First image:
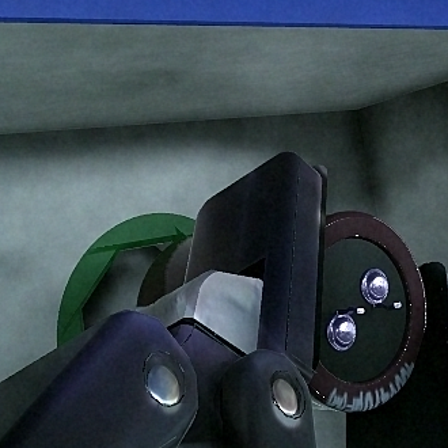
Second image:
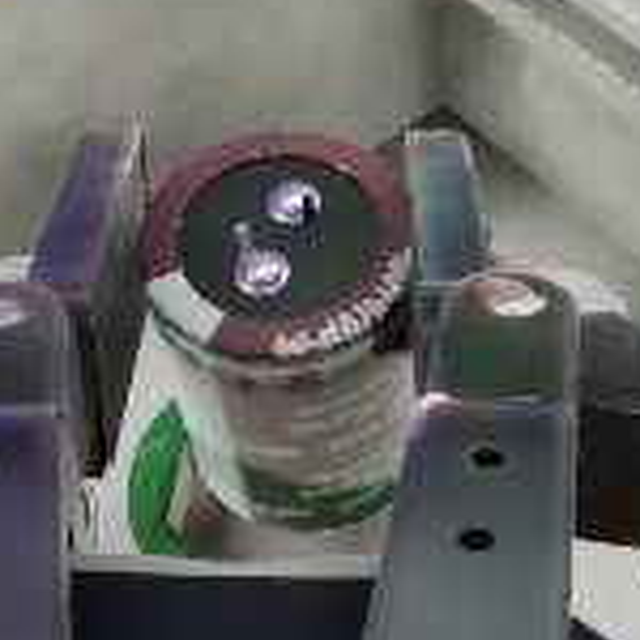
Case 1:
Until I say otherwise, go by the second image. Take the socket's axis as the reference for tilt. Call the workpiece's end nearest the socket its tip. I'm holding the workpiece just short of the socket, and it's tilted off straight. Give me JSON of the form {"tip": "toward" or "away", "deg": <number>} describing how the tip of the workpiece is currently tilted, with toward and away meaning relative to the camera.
{"tip": "away", "deg": 2}
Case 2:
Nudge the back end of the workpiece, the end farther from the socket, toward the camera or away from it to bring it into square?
Away from it
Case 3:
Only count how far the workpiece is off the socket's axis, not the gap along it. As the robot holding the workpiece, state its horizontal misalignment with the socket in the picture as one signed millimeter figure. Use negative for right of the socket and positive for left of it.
-3.8 mm
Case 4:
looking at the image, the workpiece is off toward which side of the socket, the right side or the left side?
the right side
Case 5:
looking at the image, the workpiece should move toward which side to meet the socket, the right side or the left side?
the left side
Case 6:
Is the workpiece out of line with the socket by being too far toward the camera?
No
